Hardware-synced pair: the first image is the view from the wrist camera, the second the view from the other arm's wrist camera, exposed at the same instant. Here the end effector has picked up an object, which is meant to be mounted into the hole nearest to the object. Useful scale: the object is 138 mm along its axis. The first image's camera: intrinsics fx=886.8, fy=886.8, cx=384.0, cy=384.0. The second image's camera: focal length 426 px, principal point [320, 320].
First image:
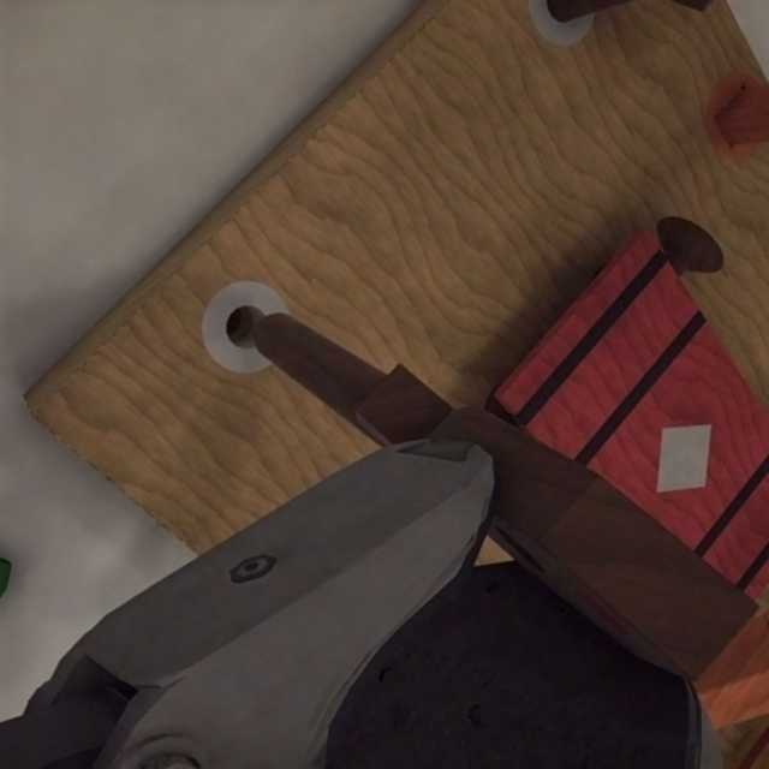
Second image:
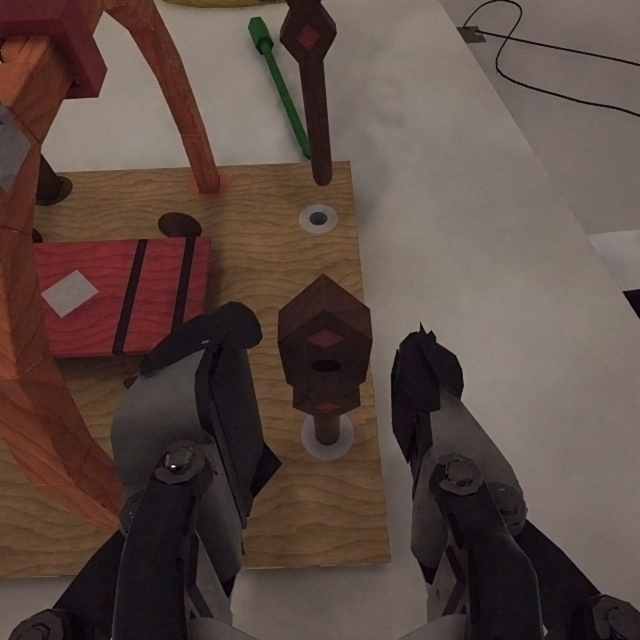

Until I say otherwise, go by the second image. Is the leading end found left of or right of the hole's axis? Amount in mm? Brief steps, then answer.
Leading end at [323, 181], hole at [318, 218]
Gap along the axis ≈ 28.0 mm
Pushed straight in, it lands at [324, 217]
Its miss has a component of 5.7 px right
Scale that way ≈ 1.63 px/mm
Offset = 5.7 / 1.63 = 3.5 mm
Answer: 3.5 mm right
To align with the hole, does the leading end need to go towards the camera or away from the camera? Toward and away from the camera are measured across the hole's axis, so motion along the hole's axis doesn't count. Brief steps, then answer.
The second image: leading end at [323, 181], hole at [318, 218]
The first image: leading end at [271, 332], hole at [247, 327]
Let g be the gap along the axis, d the offset away from the second image's camera, and s the offset to the right in the second image
s ≈ 3.5 mm
In the second image it looks 20.1 mm out along the axis: 0.7 g + 0.72 d - 0.01 s = 20.1
In the first image it looks -0.8 mm across the axis (down is positive): 0.9 d - 0.44 s = -0.8
Solving: g = 27.9 mm, d = 0.8 mm
Answer: Towards
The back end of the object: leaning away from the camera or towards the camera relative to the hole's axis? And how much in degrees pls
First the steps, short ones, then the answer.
If it were straight, the object would be seen about 49° from end-on
It's seen about 53° from end-on
Its back end leans 53 - 49 = 4° away from the camera, so its leading end points towards the camera
Answer: 4° away
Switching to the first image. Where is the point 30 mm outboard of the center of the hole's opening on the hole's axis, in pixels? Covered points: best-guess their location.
[286, 341]
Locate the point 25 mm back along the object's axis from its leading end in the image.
[310, 359]
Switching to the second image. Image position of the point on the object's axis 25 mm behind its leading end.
[319, 140]
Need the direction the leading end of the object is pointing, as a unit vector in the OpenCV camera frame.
[0.09, 0.57, 0.82]
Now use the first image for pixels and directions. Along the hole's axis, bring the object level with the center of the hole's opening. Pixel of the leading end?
[236, 320]
